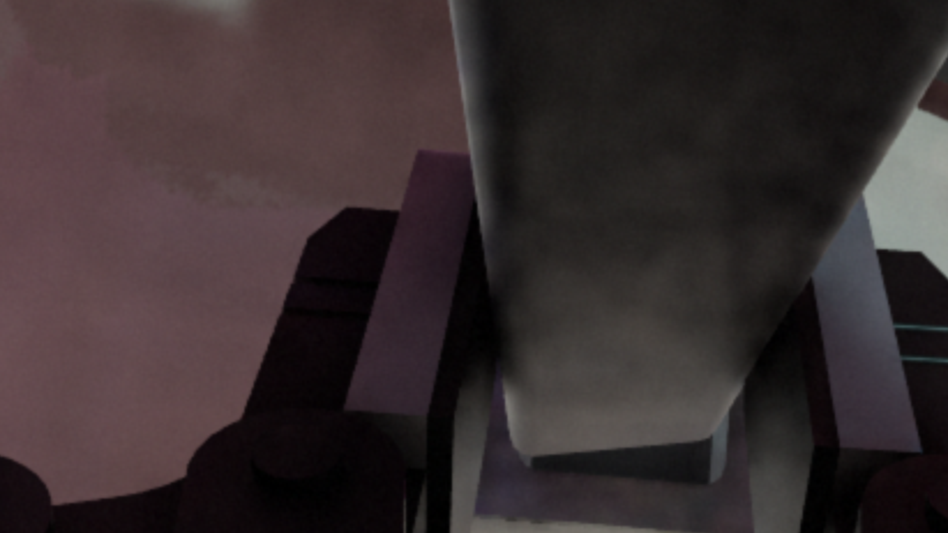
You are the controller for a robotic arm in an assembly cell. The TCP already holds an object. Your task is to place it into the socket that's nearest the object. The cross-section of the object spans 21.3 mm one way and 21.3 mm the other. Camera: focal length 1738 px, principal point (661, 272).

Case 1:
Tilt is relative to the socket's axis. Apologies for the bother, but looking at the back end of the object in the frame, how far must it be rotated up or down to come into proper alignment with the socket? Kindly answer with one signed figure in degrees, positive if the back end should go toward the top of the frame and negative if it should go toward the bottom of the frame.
+4°
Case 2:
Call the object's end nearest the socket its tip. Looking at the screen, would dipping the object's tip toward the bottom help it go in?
Yes
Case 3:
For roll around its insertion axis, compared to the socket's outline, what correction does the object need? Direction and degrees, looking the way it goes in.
Clockwise 11°
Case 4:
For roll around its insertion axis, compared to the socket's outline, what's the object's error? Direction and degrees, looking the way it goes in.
Counterclockwise 11°
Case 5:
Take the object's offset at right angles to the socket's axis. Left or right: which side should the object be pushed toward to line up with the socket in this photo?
right
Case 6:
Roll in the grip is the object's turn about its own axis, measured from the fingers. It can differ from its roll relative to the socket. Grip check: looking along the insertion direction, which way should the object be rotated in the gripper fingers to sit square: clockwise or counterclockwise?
Clockwise
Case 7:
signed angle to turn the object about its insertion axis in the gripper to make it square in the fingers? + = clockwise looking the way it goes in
+9°
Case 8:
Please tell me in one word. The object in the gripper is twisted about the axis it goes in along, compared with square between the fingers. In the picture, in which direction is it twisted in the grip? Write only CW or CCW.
CCW
